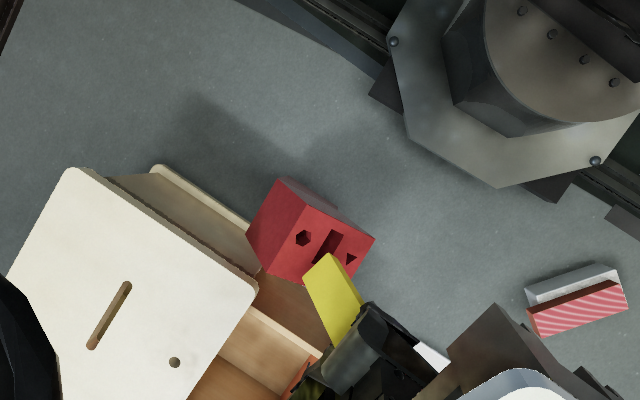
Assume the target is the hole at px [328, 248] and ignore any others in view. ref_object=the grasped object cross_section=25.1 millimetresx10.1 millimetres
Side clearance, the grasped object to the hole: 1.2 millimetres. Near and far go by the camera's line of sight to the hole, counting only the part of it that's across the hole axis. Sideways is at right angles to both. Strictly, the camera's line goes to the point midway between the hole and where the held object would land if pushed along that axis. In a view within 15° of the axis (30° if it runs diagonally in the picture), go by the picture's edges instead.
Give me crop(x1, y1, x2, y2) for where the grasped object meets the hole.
crop(240, 170, 400, 330)
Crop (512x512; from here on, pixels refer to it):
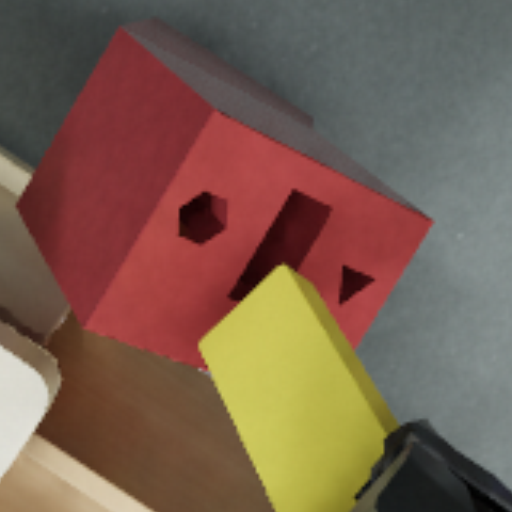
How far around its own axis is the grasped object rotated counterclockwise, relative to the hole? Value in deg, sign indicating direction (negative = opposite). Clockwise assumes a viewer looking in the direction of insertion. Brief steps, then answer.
Across its leading end, its midline runs from (210, 350) to (296, 270)
Matched to the hole, that would run from (217, 353) to (289, 266)
So it's rolled about 10° clockwise
Answer: -10
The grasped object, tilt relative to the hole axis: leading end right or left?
Right
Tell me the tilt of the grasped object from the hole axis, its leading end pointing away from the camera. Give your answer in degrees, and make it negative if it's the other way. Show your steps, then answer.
If it were straight, the grasped object would be seen about 40° from end-on
It's seen about 50° from end-on
Its rear end leans 50 - 40 = 10° farther from the camera, so its leading end points closer to the camera
Answer: -10
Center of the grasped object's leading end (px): (253, 310)
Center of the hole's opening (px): (281, 252)
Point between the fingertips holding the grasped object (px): (366, 506)
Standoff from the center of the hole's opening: 9.1 mm
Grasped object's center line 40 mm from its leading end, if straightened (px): (349, 424)
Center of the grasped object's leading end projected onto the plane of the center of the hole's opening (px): (235, 289)
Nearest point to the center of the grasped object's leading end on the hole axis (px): (301, 272)
